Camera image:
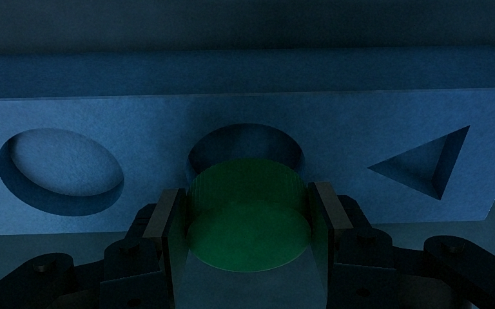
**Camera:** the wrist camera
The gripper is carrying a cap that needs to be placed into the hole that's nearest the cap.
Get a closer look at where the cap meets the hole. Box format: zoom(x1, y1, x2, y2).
zoom(110, 69, 350, 309)
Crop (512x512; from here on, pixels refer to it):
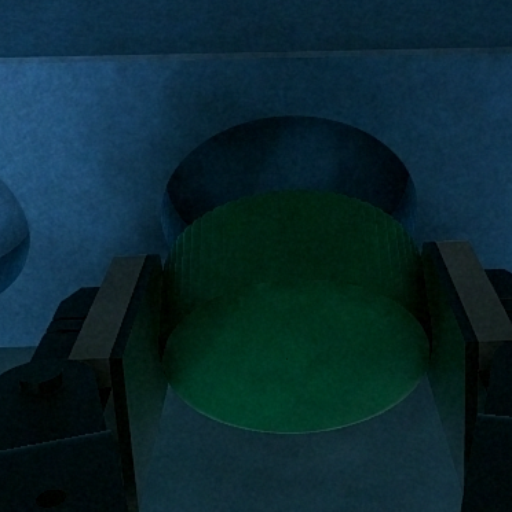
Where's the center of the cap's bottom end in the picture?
[292, 278]
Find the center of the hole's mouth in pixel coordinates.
[289, 217]
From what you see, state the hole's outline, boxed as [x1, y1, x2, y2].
[161, 115, 417, 304]
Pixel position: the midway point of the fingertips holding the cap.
[294, 318]
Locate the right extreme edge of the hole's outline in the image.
[417, 210]
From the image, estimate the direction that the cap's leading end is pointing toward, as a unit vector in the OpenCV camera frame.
[-0.04, -0.71, 0.70]
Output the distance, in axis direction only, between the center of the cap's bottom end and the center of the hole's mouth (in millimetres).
10
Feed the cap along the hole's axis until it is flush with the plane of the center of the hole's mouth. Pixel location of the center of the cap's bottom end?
[290, 236]
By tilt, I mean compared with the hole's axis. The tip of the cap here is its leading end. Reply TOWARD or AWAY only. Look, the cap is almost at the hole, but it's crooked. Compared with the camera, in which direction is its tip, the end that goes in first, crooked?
TOWARD
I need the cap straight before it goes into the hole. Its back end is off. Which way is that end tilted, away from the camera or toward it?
Away from the camera.
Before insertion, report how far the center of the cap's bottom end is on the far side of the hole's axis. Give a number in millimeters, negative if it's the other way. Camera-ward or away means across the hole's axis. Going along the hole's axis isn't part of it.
4
